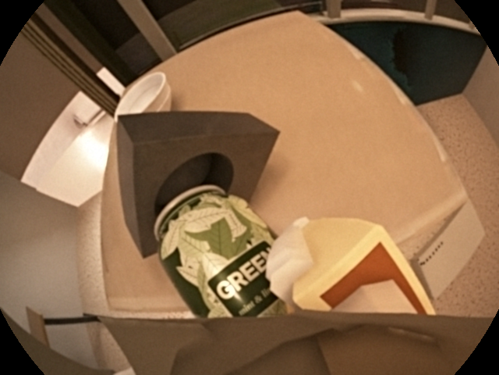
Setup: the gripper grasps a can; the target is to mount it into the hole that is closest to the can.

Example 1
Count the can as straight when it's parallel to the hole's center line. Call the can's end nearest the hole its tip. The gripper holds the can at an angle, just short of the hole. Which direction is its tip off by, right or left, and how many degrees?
Right, 3 degrees
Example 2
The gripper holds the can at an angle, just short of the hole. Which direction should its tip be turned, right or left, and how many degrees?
Left, 3 degrees
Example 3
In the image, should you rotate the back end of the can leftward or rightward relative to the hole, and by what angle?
Rightward, 3°
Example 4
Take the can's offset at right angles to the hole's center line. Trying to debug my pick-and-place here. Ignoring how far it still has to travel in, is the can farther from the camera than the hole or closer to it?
Closer
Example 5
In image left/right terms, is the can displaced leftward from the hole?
Yes
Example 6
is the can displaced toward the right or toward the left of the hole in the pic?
toward the left
